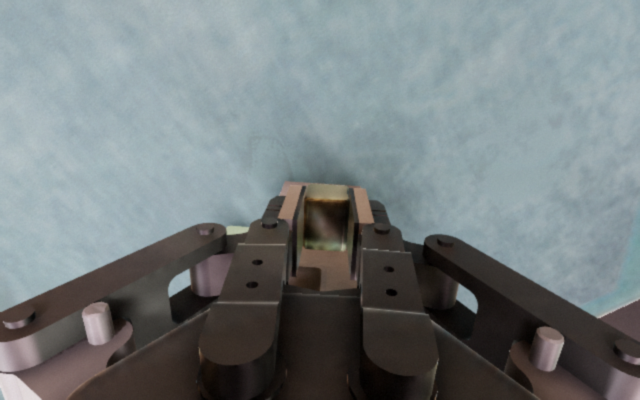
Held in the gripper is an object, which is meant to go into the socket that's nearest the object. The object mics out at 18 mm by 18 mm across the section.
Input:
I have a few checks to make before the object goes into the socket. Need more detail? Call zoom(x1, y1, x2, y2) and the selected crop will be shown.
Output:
zoom(230, 140, 430, 340)
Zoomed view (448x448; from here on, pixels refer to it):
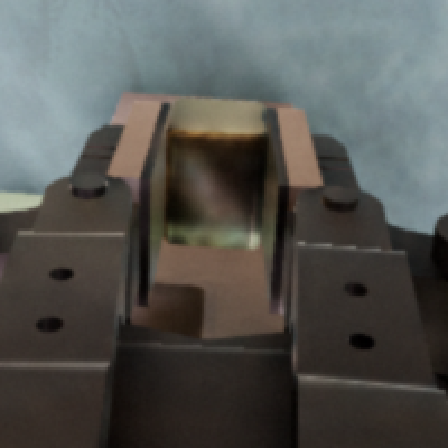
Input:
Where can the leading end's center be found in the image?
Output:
(212, 225)
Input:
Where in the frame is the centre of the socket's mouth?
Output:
(152, 309)
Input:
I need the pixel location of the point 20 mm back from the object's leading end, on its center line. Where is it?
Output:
(218, 129)
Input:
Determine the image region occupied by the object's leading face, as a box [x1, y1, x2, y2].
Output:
[161, 202, 260, 252]
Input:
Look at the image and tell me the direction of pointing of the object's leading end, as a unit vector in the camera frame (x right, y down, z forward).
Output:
[-0.04, 0.92, 0.38]
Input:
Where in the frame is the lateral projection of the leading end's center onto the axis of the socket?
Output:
(156, 212)
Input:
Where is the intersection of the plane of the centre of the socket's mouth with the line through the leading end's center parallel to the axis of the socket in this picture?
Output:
(205, 325)
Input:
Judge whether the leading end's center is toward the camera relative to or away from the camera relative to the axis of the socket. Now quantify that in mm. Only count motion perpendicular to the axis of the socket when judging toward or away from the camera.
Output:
toward, 4.5 mm
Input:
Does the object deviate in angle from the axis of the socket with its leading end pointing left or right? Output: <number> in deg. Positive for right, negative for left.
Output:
+1
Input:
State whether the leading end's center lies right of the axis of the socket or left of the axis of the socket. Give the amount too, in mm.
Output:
right, 11.1 mm
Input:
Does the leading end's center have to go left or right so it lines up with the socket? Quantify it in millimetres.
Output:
left, 11.1 mm
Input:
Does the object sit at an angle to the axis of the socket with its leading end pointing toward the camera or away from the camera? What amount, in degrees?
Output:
away, 1°
